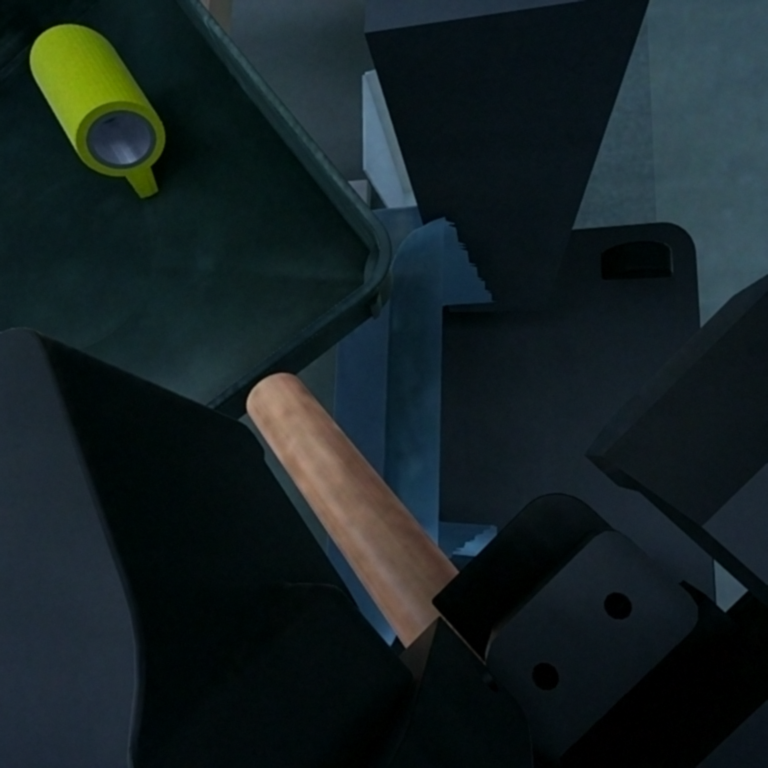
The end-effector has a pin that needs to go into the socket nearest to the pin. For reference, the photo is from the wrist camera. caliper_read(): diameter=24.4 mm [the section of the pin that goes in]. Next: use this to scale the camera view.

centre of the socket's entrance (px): [122, 141]
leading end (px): [272, 394]
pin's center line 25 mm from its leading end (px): [303, 435]
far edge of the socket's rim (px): [134, 161]
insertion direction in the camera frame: [-0.55, -0.80, 0.24]
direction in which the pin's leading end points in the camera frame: [-0.58, -0.61, 0.54]

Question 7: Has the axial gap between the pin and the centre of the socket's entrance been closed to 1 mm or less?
no
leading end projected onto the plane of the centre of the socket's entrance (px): [120, 145]
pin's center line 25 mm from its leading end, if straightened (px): [304, 445]

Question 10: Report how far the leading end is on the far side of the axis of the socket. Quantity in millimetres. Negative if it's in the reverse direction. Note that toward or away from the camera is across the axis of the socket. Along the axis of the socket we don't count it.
1.5

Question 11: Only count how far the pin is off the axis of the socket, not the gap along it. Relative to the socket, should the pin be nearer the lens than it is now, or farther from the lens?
Nearer

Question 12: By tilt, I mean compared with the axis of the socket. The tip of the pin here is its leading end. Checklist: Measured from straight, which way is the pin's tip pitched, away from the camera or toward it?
The tip is pitched 20° away from the camera.
